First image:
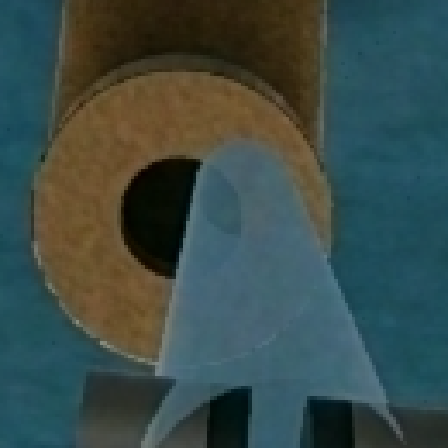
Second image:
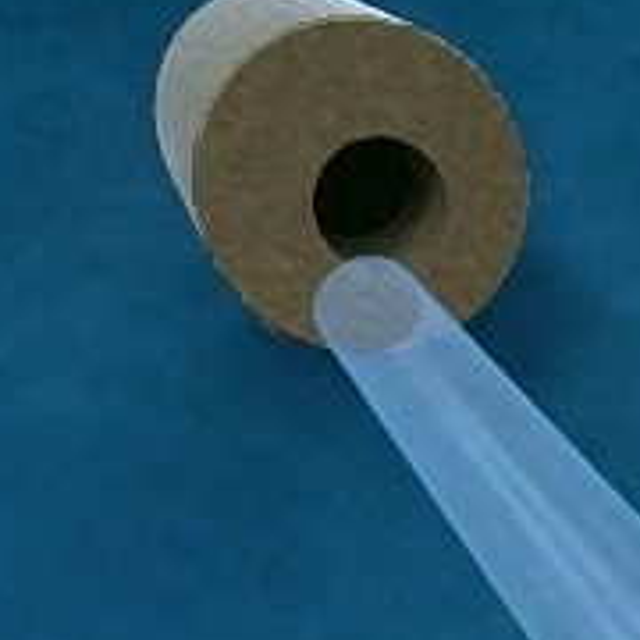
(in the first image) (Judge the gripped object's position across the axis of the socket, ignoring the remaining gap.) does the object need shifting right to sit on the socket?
no
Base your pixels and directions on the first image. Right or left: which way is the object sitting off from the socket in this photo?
right
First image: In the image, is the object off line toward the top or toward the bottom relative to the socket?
Toward the top
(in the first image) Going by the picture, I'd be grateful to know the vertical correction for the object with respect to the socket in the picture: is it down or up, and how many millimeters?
Down, 4.7 mm
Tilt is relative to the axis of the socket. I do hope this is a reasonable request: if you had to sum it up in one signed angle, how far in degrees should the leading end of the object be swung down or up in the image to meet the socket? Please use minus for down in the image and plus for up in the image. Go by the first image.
+3°
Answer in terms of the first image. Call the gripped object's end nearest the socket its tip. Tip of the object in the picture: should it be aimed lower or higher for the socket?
higher
